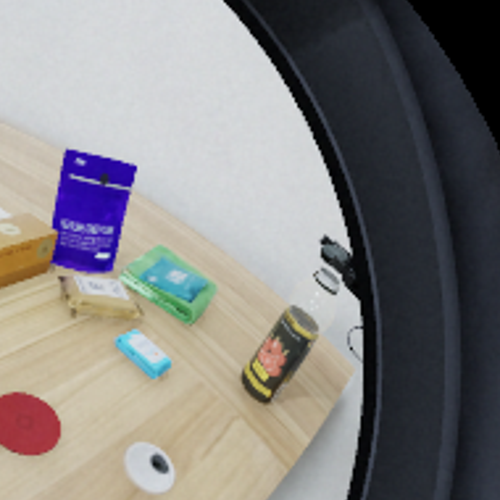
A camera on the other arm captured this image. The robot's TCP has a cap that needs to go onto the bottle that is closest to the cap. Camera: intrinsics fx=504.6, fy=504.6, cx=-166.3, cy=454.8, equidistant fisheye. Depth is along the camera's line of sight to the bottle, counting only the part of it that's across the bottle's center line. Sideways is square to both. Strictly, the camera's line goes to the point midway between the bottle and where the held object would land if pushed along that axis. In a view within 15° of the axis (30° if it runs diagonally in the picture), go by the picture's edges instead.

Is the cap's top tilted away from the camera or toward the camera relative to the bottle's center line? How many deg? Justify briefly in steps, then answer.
If it were straight, the cap would be seen about 75° from end-on
It's seen about 63° from end-on
Its top leans 75 - 63 = 12° toward the camera, so its bottom points away from the camera
So: Toward, 12 degrees
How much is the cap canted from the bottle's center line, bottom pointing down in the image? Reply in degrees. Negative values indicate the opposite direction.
13
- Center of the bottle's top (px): (330,275)
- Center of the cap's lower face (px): (333,260)
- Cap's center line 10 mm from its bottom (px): (334,253)
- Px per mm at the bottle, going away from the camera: 0.2
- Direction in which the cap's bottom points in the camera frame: [0.36, 0.58, 0.73]
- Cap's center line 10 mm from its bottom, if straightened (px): (336,254)
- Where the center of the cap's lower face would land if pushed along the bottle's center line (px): (327,271)
